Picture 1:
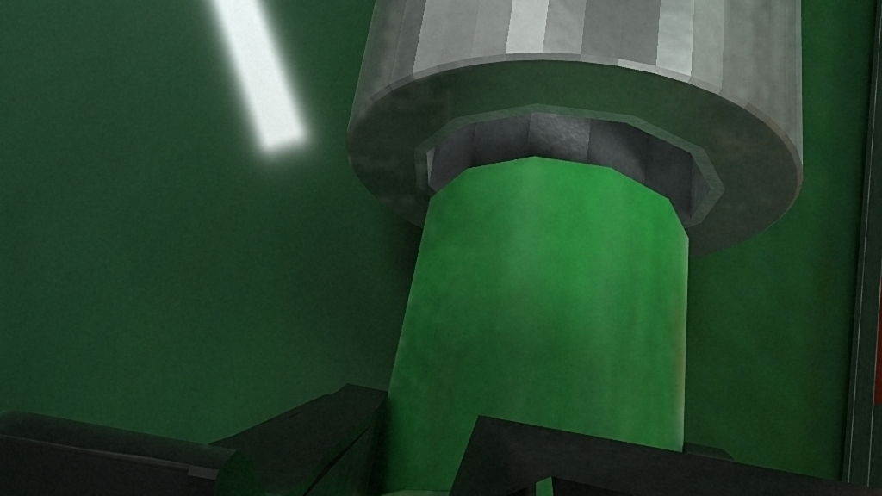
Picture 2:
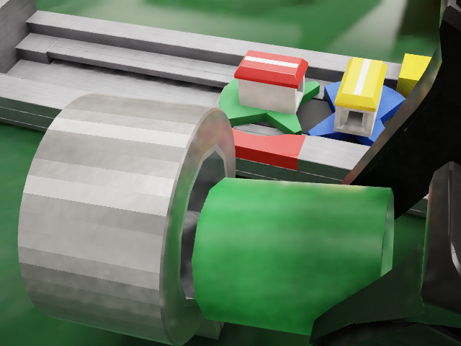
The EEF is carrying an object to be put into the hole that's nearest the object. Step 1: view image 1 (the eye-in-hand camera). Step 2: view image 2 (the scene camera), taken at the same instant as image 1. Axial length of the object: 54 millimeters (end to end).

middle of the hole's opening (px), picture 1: [562, 187]
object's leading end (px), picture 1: [553, 234]
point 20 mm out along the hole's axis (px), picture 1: [550, 297]
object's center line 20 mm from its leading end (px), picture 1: [541, 332]
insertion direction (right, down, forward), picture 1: [0.15, -0.92, 0.36]
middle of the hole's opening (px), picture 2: [205, 225]
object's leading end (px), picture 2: [220, 248]
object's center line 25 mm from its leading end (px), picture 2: [293, 256]
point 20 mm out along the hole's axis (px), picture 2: [266, 235]
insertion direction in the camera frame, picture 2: [-0.96, -0.14, 0.23]
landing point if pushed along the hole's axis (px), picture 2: [210, 246]
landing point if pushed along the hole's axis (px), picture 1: [555, 215]
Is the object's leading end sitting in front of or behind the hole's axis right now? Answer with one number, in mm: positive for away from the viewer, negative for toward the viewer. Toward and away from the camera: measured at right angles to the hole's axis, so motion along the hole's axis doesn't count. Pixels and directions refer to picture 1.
12.1
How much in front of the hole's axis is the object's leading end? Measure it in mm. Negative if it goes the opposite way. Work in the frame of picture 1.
-12.1
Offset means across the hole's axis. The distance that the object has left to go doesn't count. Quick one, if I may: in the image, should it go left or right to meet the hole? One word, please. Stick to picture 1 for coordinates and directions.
right
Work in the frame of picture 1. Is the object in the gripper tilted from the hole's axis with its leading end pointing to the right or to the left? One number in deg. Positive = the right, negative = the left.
0.7
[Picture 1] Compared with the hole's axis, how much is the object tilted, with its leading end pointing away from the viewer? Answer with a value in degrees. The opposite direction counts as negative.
8.7
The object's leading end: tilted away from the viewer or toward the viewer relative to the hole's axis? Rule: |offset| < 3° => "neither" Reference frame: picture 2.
away
